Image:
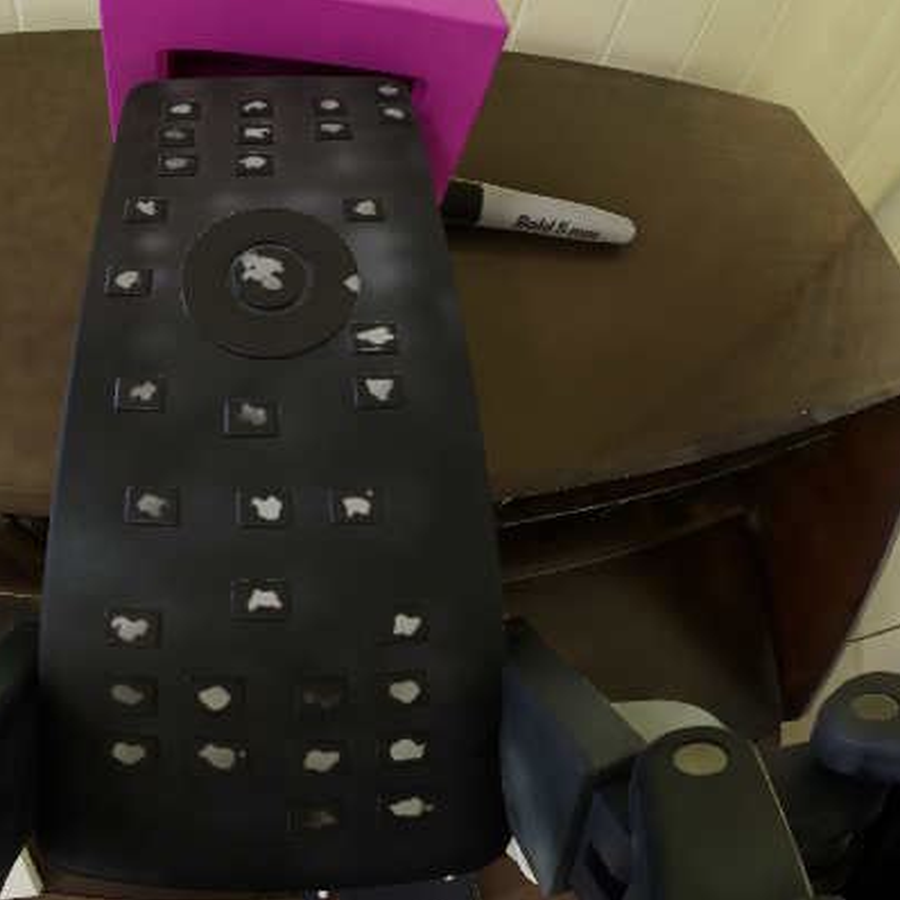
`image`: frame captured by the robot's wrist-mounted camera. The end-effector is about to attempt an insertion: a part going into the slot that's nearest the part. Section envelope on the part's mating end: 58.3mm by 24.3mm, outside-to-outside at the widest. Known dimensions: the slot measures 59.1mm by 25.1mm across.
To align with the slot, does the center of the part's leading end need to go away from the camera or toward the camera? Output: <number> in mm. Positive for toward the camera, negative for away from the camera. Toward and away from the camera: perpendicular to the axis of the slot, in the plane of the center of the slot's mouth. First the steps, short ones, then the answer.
Leading end at [268, 114], slot at [288, 105]
Gap along the axis ≈ 4.7 mm
Pushed straight in, it lands at [269, 101]
Its miss has a component of 2.4 px toward the camera
Scale that way ≈ 3.55 px/mm
Offset = 2.4 / 3.55 = 0.7 mm
So: -0.7
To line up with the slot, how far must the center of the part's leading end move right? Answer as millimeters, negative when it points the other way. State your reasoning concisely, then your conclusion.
Leading end at [268, 114], slot at [288, 105]
Gap along the axis ≈ 4.7 mm
Pushed straight in, it lands at [269, 101]
Its miss has a component of 18.4 px left
Scale that way ≈ 4.49 px/mm
Offset = 18.4 / 4.49 = 4.1 mm
So: 4.1
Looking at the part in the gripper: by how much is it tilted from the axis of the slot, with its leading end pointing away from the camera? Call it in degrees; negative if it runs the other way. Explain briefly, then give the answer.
Leading end at [268, 114]
50 mm back along its center line: [270, 317]
If it were straight, that would be at [244, 307]
The difference has a component of 8.4 px away from the camera
At about 3.32 px/mm, that's 8.4 / 3.32 = 2.5 mm
Its tail end leans asin(2.5 / 50) = 3° that way, so its leading end points toward the camera
So: -3
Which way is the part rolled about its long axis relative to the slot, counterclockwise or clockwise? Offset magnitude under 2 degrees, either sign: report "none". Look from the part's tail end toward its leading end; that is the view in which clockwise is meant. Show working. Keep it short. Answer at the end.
Across its leading end, its midline runs from [145, 117] to [391, 114]
Matched to the slot, that would run from [144, 108] to [389, 123]
So it's rolled about 5° counterclockwise
So: counterclockwise
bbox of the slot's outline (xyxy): [155, 45, 430, 163]
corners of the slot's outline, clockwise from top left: [155, 45], [430, 79], [403, 163], [159, 134]
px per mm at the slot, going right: 4.5
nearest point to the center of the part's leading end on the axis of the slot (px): [286, 118]
